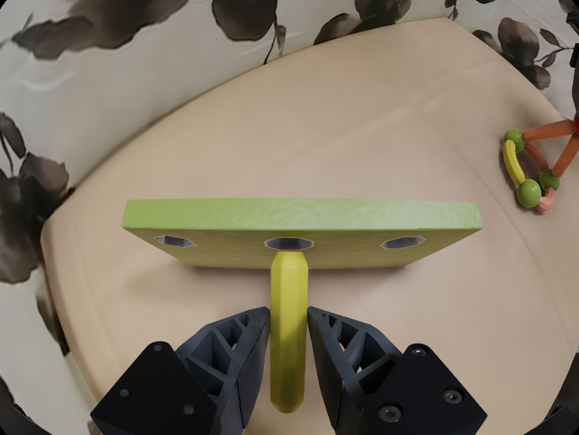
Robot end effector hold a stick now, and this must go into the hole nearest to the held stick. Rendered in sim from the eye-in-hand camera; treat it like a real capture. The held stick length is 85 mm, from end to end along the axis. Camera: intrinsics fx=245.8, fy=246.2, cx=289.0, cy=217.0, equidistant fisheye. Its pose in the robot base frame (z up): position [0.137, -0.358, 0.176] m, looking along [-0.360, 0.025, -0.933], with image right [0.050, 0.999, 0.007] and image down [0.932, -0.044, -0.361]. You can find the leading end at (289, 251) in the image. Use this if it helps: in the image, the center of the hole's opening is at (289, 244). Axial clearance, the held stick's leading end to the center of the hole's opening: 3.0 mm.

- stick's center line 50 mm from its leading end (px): (287, 351)
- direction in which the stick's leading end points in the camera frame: [0.02, -0.99, 0.16]
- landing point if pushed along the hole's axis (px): (289, 245)

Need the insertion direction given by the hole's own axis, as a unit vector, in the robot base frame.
[-1.00, 0.05, 0.00]

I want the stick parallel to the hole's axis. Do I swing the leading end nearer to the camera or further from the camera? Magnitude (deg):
further, 12°

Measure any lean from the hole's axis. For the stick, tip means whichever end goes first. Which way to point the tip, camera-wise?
Away from the camera.

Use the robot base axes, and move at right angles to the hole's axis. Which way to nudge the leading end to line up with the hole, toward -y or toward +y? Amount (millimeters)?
-y, 0.3 mm

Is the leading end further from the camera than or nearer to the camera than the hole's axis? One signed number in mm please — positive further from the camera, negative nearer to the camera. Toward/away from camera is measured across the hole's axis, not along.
2.1

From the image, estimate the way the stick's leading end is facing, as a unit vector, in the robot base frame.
[-0.98, 0.07, 0.21]

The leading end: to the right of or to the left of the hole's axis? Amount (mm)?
right, 0.3 mm
